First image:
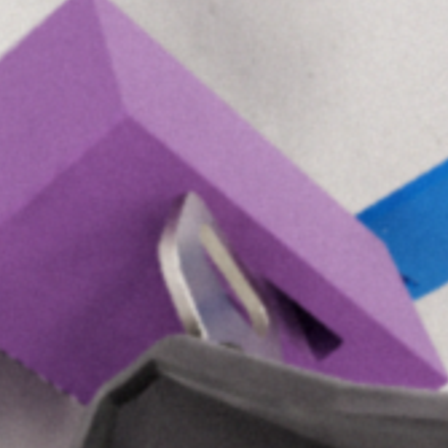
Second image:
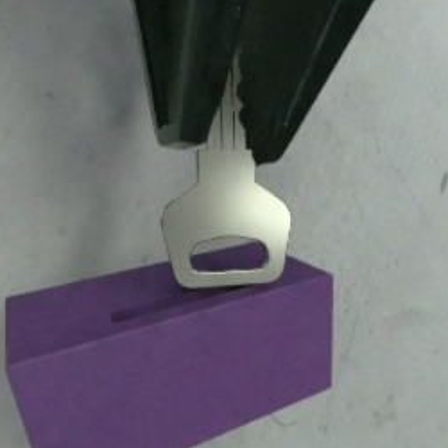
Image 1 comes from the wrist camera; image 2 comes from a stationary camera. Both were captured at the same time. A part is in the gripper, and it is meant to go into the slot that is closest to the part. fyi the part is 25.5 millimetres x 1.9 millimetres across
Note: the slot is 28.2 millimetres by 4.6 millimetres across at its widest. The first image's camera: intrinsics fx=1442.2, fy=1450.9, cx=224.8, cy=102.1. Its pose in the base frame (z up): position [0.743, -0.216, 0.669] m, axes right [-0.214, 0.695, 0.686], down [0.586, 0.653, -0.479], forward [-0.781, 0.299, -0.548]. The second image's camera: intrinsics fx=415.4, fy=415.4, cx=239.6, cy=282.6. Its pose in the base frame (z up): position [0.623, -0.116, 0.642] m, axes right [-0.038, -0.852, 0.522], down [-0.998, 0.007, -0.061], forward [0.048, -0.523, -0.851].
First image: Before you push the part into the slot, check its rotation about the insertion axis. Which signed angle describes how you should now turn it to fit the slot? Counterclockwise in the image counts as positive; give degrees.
+12.3°
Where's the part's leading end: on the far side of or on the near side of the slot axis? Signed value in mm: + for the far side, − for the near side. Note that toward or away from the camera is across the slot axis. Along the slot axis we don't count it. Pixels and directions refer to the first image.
-9.0
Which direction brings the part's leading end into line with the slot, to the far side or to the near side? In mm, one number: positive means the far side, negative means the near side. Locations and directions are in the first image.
9.0
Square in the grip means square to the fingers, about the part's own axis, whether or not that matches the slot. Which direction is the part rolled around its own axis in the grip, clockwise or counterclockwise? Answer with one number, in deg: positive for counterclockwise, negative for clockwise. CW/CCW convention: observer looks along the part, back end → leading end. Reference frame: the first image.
-15.3
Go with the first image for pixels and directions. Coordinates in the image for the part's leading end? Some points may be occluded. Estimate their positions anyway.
(228, 251)
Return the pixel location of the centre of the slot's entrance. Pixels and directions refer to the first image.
(258, 295)
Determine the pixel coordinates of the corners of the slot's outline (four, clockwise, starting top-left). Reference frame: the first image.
(164, 246), (195, 220), (345, 341), (316, 364)
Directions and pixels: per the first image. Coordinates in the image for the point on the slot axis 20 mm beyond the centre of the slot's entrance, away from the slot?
(302, 418)
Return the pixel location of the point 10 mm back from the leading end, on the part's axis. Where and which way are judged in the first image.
(226, 312)
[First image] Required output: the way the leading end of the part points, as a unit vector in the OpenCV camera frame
[0.02, -0.56, 0.83]
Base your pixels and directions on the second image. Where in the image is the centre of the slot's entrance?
(184, 298)
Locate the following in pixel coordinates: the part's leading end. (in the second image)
(230, 285)
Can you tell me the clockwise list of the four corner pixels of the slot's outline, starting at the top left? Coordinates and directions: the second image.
(107, 313), (242, 278), (253, 284), (113, 323)
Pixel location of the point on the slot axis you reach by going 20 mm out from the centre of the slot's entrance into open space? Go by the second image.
(170, 194)
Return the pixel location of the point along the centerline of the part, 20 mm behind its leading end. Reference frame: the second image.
(226, 180)
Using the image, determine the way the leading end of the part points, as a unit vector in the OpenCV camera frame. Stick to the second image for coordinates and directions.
[0.03, 0.99, 0.15]
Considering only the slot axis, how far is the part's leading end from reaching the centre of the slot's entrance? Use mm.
1.3 mm
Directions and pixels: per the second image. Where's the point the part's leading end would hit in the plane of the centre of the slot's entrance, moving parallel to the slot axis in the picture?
(230, 291)
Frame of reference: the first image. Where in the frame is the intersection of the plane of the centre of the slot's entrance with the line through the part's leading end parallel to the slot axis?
(225, 244)
